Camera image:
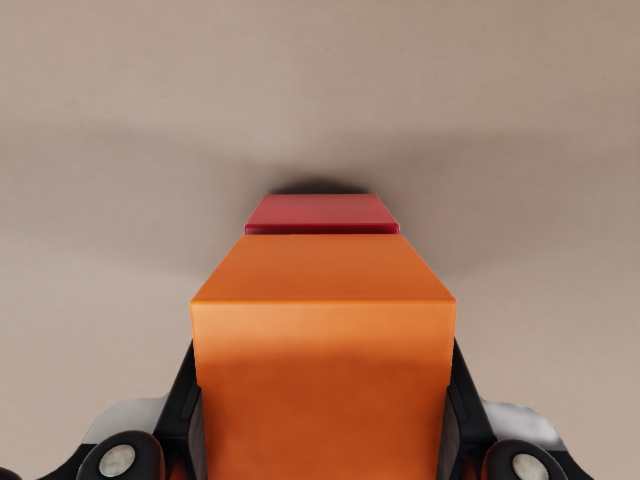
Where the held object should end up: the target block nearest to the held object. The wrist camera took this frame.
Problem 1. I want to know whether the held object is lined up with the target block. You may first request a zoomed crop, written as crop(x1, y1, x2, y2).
crop(110, 120, 440, 450)
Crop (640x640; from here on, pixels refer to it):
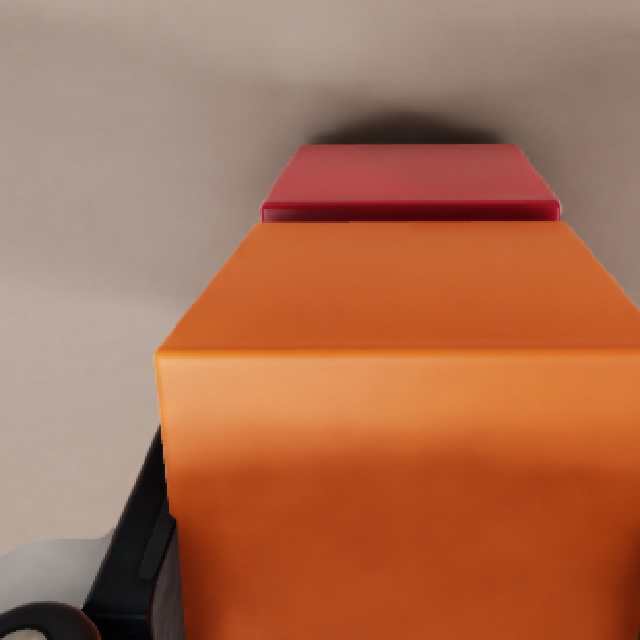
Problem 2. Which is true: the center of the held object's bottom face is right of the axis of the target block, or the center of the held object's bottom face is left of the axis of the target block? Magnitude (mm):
0 mm
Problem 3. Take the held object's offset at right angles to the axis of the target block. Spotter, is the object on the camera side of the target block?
No
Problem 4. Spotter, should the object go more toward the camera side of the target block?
Yes
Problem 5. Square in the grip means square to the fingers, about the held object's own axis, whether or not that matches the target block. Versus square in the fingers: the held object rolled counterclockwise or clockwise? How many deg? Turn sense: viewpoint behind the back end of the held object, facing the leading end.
1 degree counterclockwise
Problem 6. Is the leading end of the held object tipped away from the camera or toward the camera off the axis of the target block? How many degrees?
3 degrees away
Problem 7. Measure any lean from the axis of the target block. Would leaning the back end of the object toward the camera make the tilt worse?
Yes
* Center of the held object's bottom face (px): (411, 364)
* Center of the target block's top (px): (411, 341)
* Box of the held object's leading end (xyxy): [253, 219, 567, 495]
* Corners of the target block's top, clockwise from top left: (256, 202), (565, 200), (548, 464), (274, 467)
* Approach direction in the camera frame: [-0.01, -0.31, 0.95]
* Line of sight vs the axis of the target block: 26 degrees
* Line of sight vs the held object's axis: 25 degrees
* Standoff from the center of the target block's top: 3 mm
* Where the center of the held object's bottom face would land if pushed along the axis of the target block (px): (411, 357)
